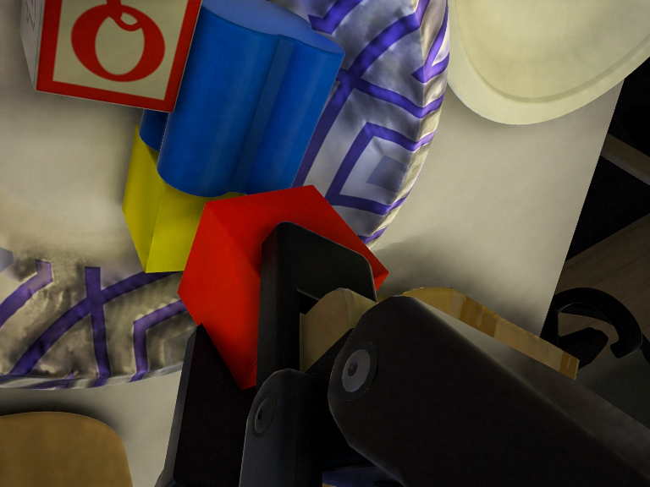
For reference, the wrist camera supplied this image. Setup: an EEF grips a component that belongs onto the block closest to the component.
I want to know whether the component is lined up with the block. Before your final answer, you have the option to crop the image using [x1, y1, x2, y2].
[30, 10, 360, 340]
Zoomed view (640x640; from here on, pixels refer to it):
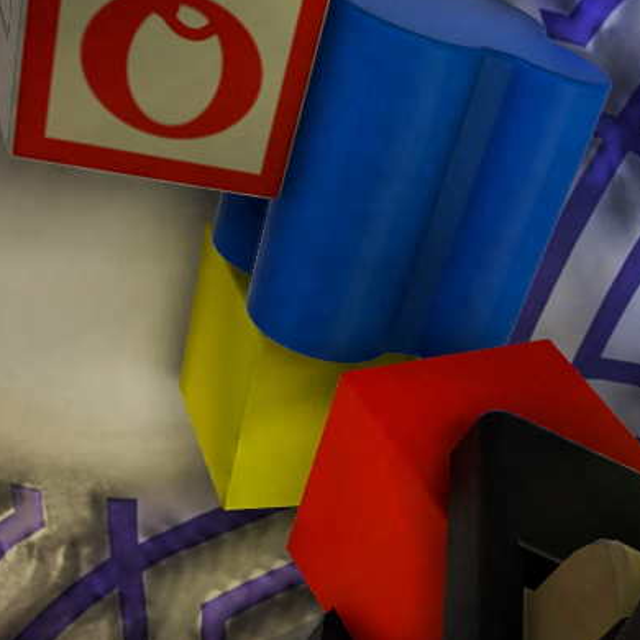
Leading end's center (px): (417, 442)
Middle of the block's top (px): (347, 427)
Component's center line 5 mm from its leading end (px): (439, 471)
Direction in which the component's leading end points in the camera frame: [-0.58, -0.70, 0.42]
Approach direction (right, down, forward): [-0.47, -0.62, 0.63]

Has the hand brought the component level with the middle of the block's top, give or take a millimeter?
No
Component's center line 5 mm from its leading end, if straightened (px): (433, 468)
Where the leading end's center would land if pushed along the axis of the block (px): (368, 360)
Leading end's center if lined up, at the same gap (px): (391, 511)

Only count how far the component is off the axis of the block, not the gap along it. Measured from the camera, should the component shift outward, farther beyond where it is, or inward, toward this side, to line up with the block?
Outward

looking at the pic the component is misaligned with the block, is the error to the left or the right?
to the right

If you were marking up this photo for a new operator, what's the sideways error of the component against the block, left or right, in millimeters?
Right, 7 mm

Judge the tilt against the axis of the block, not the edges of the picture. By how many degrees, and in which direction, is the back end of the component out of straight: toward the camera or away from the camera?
13°, away from the camera

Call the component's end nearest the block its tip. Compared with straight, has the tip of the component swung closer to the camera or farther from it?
closer

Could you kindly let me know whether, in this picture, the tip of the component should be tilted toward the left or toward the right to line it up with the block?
The tip should be tilted toward the right.

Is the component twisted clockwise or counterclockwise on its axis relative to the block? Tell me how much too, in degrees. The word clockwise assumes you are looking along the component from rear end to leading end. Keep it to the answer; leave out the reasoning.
3 degrees counterclockwise

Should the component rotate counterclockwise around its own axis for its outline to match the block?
No

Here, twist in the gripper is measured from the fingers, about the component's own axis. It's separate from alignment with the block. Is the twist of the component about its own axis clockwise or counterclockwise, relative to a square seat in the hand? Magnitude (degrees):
13 degrees counterclockwise
